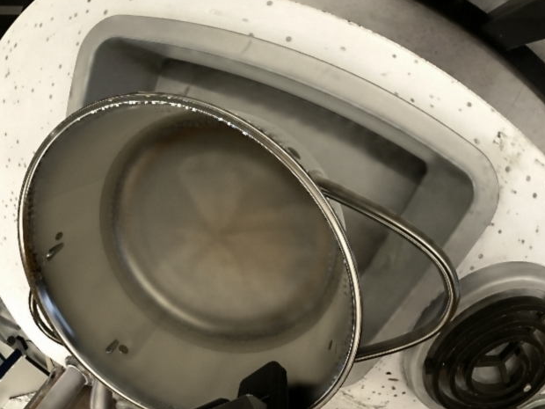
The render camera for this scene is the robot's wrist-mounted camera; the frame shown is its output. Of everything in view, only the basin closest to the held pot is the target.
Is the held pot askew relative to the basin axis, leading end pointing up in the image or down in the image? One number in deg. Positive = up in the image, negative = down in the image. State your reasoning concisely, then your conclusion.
Leading end at [218, 236]
50 mm back along its center line: [165, 293]
If it were straight, that would be at [166, 292]
The difference has a component of 0.8 px down in the image
At about 2.51 px/mm, that's 0.8 / 2.51 = 0.3 mm
Its back end leans asin(0.3 / 50) = 0° that way
So: 0

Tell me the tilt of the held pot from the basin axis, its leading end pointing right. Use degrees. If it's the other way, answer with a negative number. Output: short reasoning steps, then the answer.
Leading end at [218, 236]
50 mm back along its center line: [165, 293]
If it were straight, that would be at [166, 292]
The difference has a component of 1.5 px left
At about 2.5 px/mm, that's 1.5 / 2.5 = 0.6 mm
Its back end leans asin(0.6 / 50) = 1° that way, so its leading end points right
So: 1

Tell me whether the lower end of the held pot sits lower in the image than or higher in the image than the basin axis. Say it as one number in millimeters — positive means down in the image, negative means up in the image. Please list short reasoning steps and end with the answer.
Leading end at [218, 236], basin at [223, 212]
Gap along the axis ≈ 27.4 mm
Pushed straight in, it lands at [236, 217]
Its miss has a component of 4.4 px down in the image
Scale that way ≈ 1.72 px/mm
Offset = 4.4 / 1.72 = 2.6 mm
So: 2.6
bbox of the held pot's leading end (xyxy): [128, 124, 329, 324]
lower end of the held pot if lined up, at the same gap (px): [203, 230]
